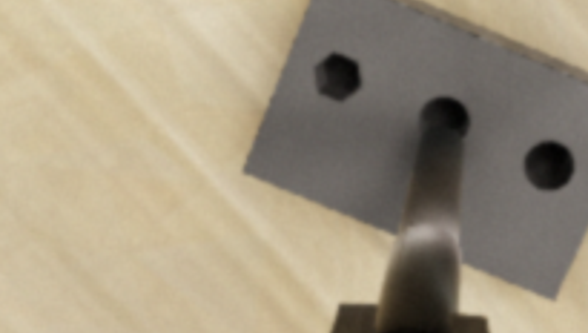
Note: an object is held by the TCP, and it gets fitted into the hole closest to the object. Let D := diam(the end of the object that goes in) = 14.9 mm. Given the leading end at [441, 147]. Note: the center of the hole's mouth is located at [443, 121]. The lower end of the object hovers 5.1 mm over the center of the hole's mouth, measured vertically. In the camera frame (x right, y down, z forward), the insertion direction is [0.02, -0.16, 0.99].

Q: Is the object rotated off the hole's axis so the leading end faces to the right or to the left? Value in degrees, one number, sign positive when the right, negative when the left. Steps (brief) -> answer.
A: Leading end at [441, 147]
50 mm back along its center line: [432, 207]
If it were straight, that would be at [436, 190]
The difference has a component of 4.2 px to the left
At about 3.79 px/mm, that's 4.2 / 3.79 = 1.1 mm
Its rear end leans asin(1.1 / 50) = 1° that way, so its leading end points to the right
So: 1
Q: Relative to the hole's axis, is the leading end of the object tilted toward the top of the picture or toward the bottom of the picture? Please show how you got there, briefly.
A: Leading end at [441, 147]
50 mm back along its center line: [432, 207]
If it were straight, that would be at [436, 190]
The difference has a component of 18.0 px toward the bottom of the picture
At about 3.67 px/mm, that's 18.0 / 3.67 = 4.9 mm
Its rear end leans asin(4.9 / 50) = 6° that way, so its leading end points toward the top of the picture
So: up
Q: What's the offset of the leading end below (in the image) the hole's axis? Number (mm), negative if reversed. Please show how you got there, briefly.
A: Leading end at [441, 147], hole at [443, 121]
Gap along the axis ≈ 5.1 mm
Pushed straight in, it lands at [441, 143]
Its miss has a component of 21.5 px toward the bottom of the picture
Scale that way ≈ 3.05 px/mm
Offset = 21.5 / 3.05 = 7.0 mm
So: 7.0
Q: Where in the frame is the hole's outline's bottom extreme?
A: [443, 147]
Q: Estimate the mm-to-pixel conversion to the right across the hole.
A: 3.1
